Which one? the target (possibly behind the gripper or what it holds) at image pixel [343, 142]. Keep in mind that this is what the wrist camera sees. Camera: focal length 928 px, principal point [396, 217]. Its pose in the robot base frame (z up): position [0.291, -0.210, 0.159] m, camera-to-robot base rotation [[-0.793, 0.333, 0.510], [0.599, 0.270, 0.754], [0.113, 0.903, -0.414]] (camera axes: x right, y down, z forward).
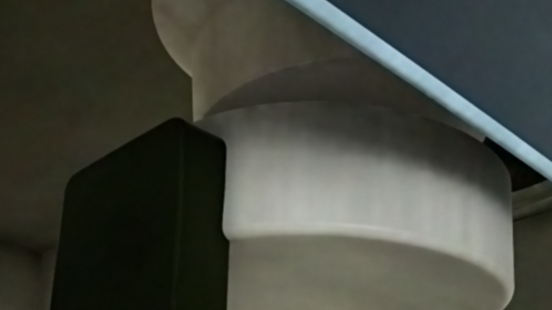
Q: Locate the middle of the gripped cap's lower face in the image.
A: [333, 187]
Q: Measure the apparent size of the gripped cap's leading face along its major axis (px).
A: 359 px
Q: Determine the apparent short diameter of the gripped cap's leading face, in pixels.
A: 147 px
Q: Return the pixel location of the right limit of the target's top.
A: [490, 128]
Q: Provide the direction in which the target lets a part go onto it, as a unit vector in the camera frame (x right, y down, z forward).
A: [-0.11, -0.90, 0.41]
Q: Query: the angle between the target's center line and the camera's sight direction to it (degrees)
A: 61°
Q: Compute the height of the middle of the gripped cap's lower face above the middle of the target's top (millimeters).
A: 8.2 mm
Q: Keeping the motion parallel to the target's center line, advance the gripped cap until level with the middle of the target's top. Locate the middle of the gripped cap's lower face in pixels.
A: [328, 133]
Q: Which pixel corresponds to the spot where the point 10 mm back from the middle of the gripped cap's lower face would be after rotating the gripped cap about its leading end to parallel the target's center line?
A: [339, 256]
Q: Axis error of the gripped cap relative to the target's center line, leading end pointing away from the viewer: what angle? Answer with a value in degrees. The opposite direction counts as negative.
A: -2
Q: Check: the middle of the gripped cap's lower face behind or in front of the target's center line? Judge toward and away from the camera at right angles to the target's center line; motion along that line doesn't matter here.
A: In front
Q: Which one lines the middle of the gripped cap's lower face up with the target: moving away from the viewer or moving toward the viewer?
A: Away
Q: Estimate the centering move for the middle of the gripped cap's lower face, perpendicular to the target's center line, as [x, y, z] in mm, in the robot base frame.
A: [0.1, 3.5, 0.0]
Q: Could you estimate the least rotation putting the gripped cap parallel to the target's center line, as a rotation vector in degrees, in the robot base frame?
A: [-3, -7, 0]
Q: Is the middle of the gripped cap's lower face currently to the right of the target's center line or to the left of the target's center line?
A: Left
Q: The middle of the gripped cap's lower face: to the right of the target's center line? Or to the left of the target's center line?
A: Left
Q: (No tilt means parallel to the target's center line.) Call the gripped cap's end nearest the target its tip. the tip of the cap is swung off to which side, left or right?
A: right
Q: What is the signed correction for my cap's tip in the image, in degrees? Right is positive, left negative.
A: -7°
